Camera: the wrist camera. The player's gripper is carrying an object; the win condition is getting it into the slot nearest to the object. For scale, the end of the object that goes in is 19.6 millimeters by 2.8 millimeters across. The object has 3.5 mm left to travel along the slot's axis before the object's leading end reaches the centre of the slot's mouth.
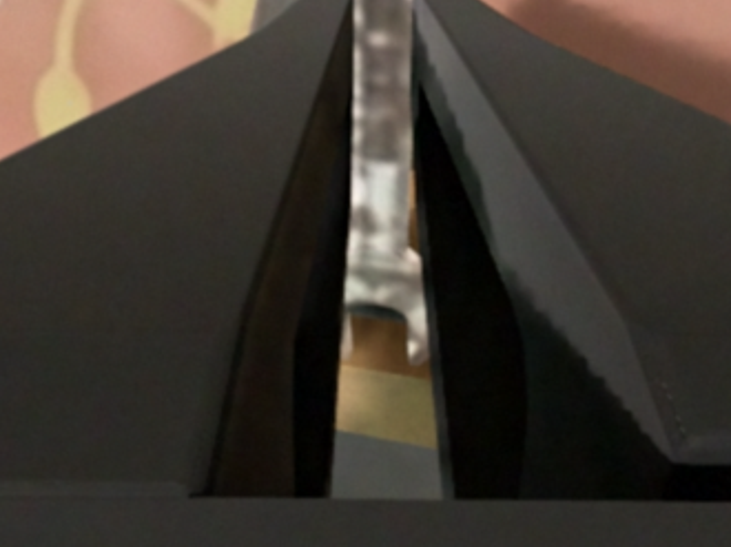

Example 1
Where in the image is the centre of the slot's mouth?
(374,291)
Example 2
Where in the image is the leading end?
(377,356)
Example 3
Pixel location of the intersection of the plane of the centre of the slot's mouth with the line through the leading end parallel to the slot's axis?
(379,369)
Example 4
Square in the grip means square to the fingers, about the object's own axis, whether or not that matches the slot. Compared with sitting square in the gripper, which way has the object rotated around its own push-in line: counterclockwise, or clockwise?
It has rotated clockwise, by 6 degrees.
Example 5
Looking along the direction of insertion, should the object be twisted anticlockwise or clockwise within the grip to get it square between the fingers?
anticlockwise
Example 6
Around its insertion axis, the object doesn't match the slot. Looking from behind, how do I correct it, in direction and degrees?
Clockwise by 7°
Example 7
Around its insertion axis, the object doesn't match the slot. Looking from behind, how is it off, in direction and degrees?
Counter-clockwise by 7°
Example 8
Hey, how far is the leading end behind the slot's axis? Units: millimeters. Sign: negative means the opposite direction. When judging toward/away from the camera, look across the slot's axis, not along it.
-11.6
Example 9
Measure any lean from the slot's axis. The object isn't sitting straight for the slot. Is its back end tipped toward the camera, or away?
Away
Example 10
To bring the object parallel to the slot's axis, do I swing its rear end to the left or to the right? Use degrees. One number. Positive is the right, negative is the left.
-8
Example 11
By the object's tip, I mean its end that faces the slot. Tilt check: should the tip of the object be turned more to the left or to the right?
right
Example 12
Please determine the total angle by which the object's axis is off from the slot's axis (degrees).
12°
